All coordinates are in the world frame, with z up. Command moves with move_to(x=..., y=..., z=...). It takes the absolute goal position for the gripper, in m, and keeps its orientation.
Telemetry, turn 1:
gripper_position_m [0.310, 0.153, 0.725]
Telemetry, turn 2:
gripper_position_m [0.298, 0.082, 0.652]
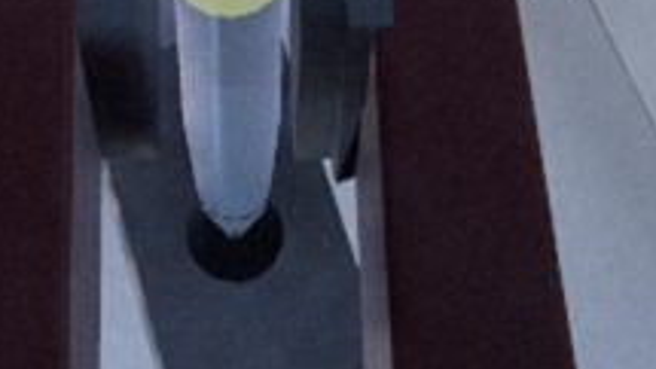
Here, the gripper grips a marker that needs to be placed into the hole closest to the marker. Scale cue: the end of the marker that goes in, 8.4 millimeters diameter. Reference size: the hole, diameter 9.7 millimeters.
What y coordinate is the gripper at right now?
0.082 m

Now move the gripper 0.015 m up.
move_to(x=0.298, y=0.082, z=0.667)
